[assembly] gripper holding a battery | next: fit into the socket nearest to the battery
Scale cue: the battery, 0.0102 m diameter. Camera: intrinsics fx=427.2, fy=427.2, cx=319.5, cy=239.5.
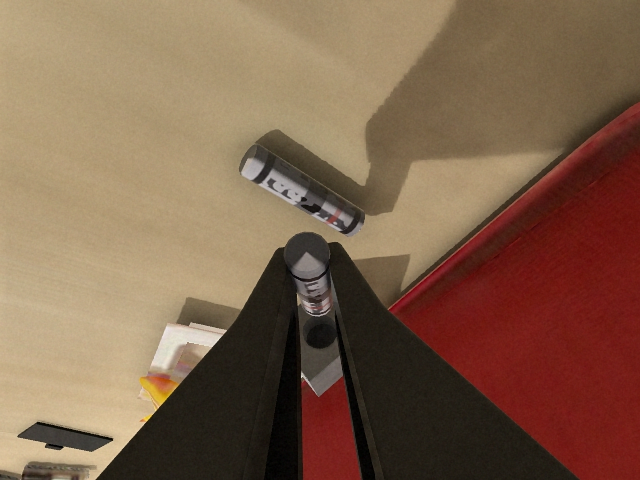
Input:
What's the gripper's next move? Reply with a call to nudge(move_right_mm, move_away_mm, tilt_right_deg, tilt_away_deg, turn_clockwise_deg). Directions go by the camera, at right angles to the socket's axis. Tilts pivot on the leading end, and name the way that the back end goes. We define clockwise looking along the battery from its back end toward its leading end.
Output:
nudge(-2.3, -2.4, -1, 7, 0)
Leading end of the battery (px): (317, 301)
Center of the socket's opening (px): (319, 331)
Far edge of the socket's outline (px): (314, 315)
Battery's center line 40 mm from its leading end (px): (307, 258)
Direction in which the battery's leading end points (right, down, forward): [0.05, 0.38, 0.92]
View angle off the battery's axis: 15°
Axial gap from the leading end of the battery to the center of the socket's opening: 22.1 mm
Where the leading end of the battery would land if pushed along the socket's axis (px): (323, 323)
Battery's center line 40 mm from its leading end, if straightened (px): (300, 240)
